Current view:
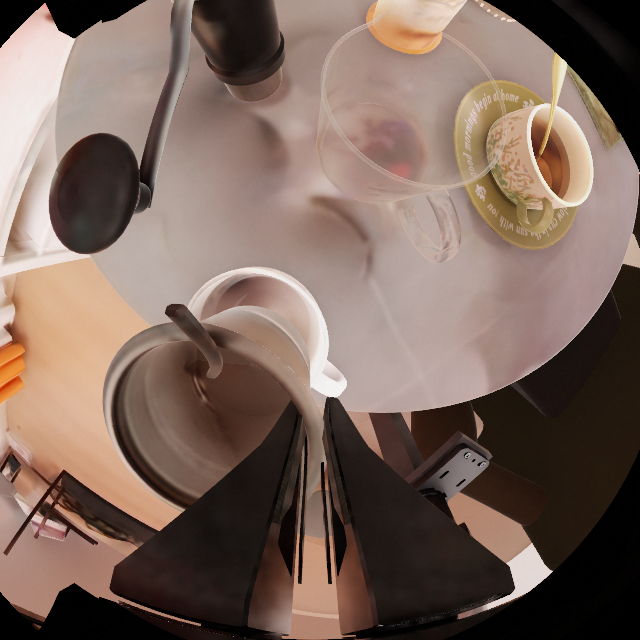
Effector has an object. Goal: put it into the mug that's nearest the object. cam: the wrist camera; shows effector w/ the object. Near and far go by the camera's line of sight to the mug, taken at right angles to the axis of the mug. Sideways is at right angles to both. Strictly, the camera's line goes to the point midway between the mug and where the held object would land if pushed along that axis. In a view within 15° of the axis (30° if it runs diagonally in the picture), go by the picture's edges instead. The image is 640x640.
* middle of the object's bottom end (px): [250, 364]
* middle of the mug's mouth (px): [251, 345]
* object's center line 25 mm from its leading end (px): [240, 380]
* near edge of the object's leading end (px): [274, 311]
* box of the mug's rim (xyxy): [184, 273, 323, 406]
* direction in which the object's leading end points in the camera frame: [-0.02, -0.18, 0.98]
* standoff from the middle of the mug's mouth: 21.8 mm
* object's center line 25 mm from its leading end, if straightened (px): [242, 385]
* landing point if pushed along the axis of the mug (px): [256, 350]
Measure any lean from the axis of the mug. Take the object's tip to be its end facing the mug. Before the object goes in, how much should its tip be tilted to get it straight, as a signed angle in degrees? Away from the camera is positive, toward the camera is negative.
-6°
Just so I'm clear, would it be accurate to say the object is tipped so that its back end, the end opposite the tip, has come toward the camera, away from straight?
Yes
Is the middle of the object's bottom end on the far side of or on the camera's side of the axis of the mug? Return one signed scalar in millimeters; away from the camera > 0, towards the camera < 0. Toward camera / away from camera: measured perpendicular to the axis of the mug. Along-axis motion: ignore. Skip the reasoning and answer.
+1.7
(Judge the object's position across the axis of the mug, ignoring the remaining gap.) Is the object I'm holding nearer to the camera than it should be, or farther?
It's farther than it should be.
